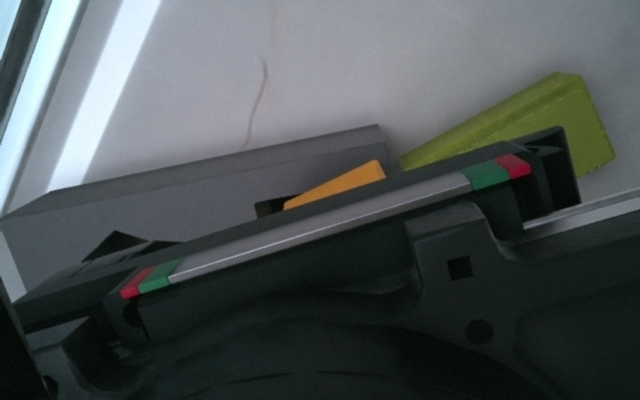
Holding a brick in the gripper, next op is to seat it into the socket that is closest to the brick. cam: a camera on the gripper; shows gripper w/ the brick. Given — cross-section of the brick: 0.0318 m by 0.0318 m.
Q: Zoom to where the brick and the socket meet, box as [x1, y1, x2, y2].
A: [170, 70, 500, 400]
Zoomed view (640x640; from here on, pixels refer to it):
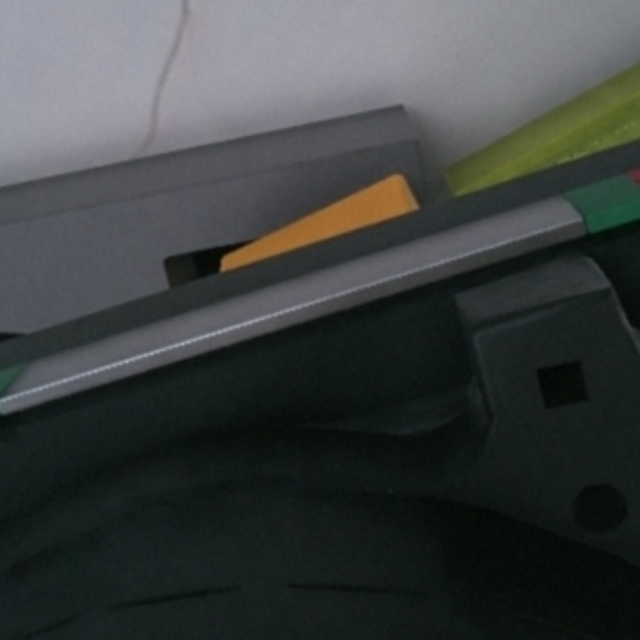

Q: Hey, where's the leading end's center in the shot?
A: [353, 296]

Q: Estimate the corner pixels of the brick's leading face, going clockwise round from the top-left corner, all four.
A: [219, 258], [400, 171], [482, 334], [309, 410]

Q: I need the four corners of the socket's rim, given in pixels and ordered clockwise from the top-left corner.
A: [161, 257], [363, 217], [400, 405], [208, 439]

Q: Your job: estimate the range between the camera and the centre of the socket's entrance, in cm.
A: 17.5 cm

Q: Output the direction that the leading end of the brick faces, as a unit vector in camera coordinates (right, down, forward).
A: [0.01, -0.40, 0.92]

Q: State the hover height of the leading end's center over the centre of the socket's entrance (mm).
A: 4.4 mm

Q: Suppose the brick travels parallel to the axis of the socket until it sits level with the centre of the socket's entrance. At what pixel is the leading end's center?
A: [352, 288]

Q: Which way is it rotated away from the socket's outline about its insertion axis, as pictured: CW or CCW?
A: CCW

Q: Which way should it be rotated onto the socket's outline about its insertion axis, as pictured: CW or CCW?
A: CW

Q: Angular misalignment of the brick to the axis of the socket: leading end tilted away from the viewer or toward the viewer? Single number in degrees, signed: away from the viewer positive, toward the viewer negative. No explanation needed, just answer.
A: -6.5

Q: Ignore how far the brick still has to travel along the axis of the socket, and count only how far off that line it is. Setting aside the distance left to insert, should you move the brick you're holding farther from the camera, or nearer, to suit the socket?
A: Farther

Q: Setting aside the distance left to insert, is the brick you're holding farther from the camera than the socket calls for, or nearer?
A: Nearer

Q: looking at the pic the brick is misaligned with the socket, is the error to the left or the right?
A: to the right

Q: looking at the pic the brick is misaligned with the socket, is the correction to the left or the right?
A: to the left

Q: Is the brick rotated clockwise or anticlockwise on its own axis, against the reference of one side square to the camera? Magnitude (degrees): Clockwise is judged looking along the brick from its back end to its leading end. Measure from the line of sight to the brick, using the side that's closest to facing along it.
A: Anticlockwise, 20.2°

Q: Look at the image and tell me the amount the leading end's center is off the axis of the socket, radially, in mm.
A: 14.0 mm
